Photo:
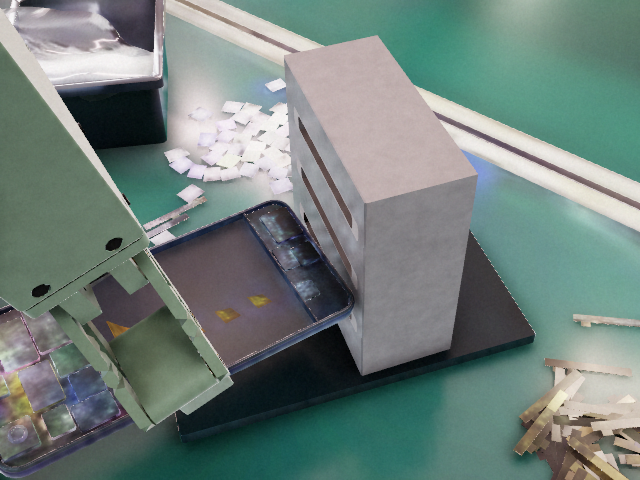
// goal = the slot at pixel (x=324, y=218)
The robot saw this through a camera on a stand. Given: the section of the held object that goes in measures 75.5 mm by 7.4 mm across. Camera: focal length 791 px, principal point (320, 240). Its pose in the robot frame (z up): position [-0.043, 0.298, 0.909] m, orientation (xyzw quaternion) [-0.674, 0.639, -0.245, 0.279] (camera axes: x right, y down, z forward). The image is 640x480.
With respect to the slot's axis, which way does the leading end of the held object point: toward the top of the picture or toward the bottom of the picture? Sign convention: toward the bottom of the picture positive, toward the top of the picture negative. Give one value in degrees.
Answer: -8

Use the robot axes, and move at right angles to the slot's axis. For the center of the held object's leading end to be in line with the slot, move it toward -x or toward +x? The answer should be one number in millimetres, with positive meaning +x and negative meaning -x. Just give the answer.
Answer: 13.7

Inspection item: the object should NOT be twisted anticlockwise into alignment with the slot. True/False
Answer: False

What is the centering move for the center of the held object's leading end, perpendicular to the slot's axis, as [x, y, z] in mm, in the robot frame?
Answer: [13.7, 5.7, 5.2]

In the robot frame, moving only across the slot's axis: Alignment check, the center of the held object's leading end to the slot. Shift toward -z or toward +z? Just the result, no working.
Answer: +z

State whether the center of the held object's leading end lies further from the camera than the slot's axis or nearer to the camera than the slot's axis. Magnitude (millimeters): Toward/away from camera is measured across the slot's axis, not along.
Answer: Can't tell exactly from this view: probably between 12.0 mm nearer and 2.0 mm nearer. I'd look again from closer, or from another side.

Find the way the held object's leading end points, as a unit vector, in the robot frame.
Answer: [0.59, -0.80, -0.05]

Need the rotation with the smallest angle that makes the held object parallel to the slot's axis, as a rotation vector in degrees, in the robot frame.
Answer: [-3, -1, -14]

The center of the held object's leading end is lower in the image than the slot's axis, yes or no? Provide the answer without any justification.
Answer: yes

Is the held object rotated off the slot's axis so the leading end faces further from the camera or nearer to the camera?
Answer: further

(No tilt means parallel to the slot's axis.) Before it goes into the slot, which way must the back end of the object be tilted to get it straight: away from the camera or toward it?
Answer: The back end must be tilted 12° away from the camera.
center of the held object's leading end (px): (320, 250)
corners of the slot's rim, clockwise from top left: (300, 165), (351, 267), (351, 279), (301, 177)
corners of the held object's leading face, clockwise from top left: (286, 198), (358, 296), (355, 305), (285, 207)
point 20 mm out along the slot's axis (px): (287, 228)
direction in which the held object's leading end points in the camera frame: [0.84, -0.37, 0.39]
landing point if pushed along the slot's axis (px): (335, 246)
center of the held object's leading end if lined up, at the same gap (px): (310, 222)
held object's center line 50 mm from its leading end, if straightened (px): (221, 276)
